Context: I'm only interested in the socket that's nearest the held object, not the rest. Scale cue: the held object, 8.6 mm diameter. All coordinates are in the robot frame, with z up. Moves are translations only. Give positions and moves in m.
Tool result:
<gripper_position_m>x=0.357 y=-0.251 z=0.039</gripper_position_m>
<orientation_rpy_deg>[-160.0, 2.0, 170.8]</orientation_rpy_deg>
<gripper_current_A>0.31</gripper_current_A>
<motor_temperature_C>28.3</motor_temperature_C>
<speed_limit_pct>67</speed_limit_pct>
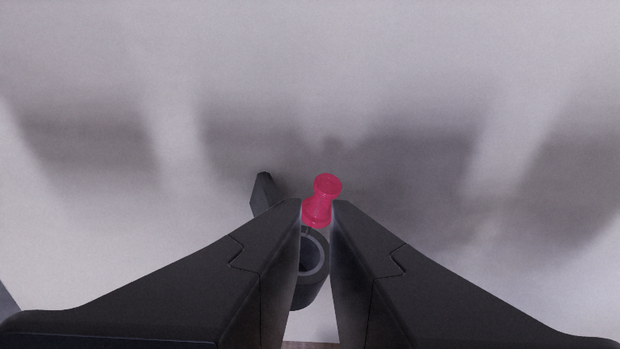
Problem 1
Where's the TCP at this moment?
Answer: x=0.357 y=-0.251 z=0.039
